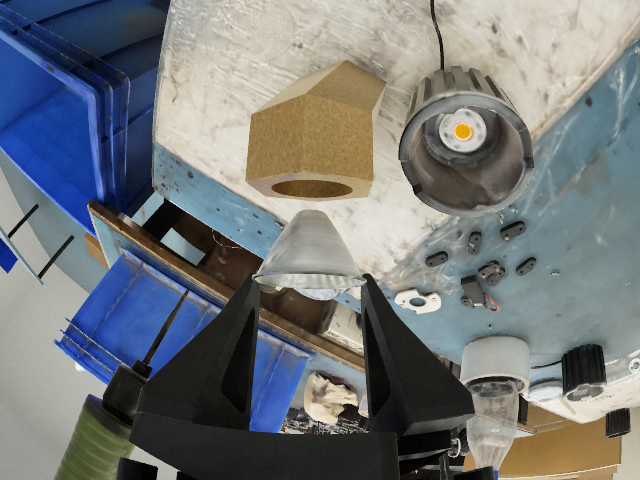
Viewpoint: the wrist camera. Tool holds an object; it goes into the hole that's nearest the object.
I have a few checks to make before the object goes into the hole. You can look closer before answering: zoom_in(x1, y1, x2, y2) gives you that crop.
zoom_in(230, 130, 390, 290)
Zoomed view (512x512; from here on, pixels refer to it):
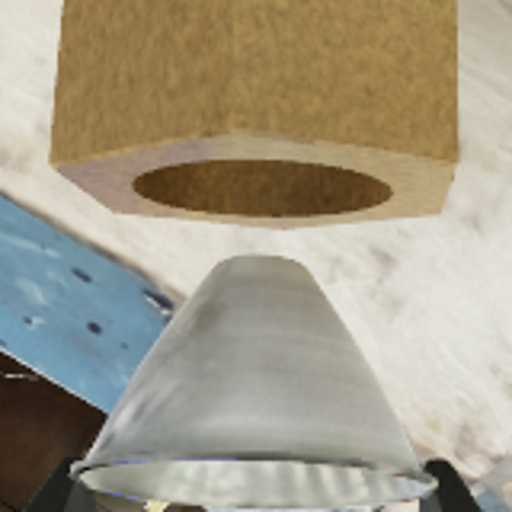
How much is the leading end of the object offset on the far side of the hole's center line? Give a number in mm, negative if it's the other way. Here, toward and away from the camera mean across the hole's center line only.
+1.6
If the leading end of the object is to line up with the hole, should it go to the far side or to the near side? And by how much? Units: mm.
near side, 1.6 mm
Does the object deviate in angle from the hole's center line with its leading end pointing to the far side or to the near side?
far side
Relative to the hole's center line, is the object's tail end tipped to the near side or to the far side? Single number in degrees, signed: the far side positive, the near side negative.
-12
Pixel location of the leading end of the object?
[261, 271]
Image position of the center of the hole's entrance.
[262, 191]
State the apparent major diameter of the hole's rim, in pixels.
260 px
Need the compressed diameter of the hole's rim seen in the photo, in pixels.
57 px
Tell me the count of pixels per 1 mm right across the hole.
7.0
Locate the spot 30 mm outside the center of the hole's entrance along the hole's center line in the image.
[256, 403]
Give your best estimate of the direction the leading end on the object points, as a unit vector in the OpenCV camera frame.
[0.03, -0.96, 0.27]
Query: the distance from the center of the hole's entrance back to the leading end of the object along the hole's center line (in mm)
11.3 mm
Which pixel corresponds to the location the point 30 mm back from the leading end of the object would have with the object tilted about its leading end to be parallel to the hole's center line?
[255, 483]
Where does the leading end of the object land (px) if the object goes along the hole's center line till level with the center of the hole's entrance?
[263, 194]
